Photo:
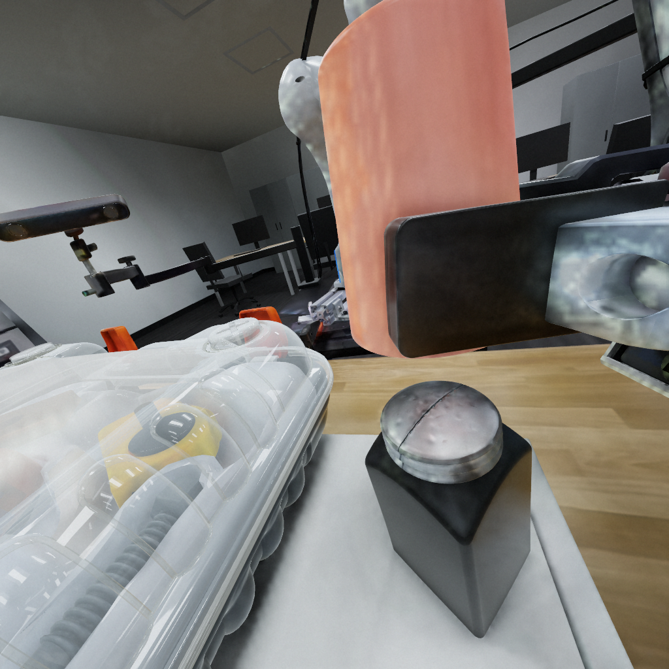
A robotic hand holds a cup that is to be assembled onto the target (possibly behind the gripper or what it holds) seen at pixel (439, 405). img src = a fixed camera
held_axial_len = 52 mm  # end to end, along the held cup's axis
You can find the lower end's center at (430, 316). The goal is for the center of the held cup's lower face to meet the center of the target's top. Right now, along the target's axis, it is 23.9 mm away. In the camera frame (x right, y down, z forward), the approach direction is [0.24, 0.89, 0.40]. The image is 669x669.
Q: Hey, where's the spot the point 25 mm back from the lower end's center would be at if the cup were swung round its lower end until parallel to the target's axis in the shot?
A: (418, 210)

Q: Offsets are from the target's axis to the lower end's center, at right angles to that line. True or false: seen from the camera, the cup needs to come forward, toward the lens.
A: True

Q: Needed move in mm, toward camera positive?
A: 5.4 mm

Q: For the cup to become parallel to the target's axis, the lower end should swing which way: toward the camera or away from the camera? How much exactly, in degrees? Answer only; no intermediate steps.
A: Toward, 1.4°

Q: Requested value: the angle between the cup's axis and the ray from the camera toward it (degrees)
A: 65.1°

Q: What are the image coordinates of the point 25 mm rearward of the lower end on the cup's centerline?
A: (418, 210)

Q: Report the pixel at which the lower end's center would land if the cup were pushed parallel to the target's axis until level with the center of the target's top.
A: (438, 392)

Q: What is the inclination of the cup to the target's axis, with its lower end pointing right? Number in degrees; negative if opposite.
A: -0.1
